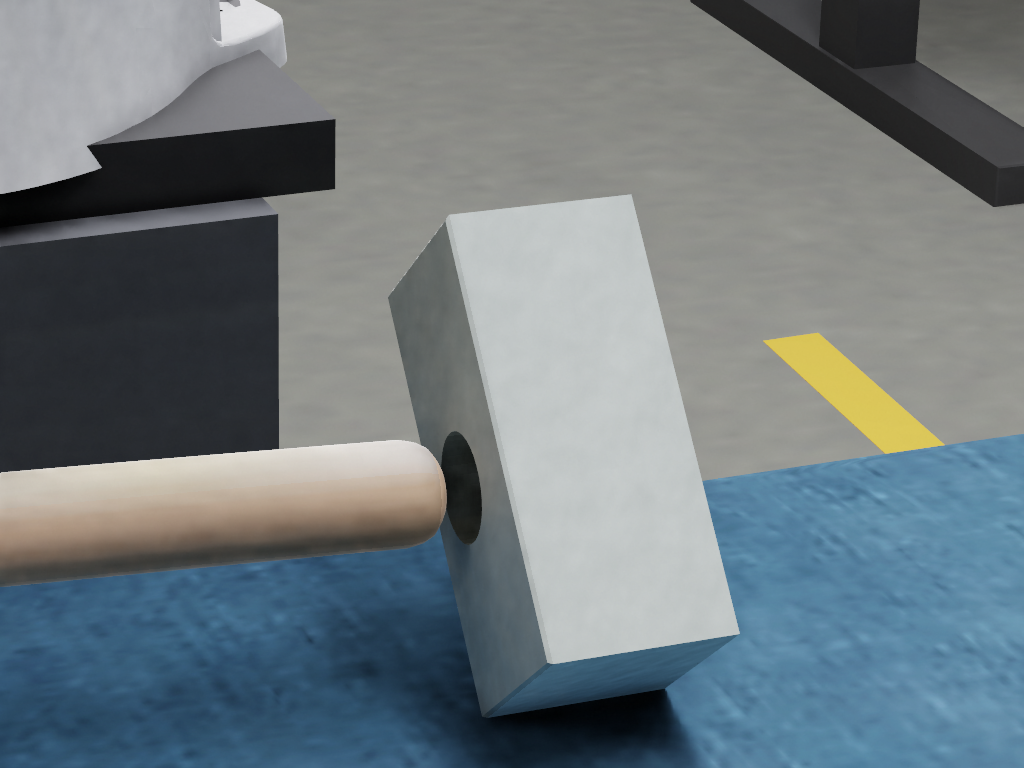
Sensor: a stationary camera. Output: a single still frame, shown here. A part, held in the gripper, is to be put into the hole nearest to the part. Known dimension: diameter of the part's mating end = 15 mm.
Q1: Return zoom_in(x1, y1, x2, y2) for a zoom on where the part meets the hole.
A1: zoom_in(0, 150, 570, 720)
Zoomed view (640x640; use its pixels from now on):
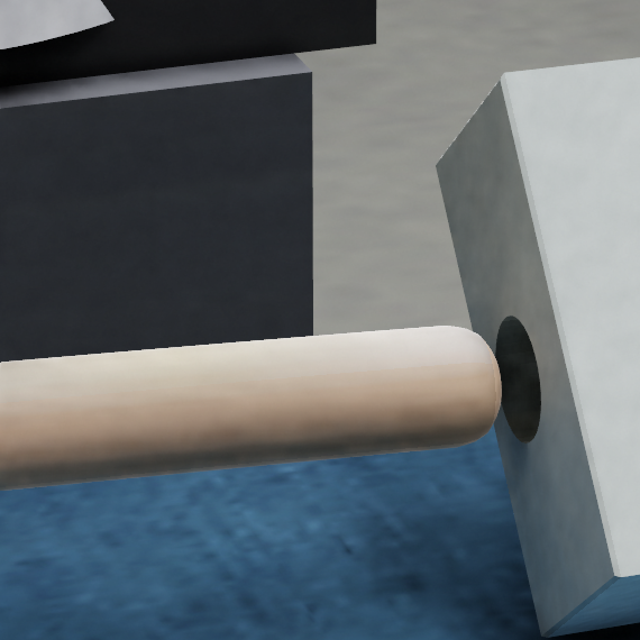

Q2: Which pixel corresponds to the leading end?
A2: (490, 383)

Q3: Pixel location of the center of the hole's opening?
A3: (517, 379)

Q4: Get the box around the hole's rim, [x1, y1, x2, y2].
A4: [495, 316, 541, 442]

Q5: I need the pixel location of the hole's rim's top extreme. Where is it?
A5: (508, 314)

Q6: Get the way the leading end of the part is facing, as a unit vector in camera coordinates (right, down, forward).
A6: [0.93, -0.08, 0.35]

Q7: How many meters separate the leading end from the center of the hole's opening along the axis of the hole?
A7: 0.0035 m

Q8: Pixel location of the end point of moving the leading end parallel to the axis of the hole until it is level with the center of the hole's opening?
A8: (517, 379)

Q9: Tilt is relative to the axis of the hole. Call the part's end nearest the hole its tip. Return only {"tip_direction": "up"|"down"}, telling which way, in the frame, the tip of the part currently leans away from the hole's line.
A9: {"tip_direction": "down"}

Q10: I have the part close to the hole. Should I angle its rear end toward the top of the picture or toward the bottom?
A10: Bottom

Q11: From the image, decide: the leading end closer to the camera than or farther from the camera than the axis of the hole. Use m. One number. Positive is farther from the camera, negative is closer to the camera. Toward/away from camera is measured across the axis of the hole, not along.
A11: 0.0000
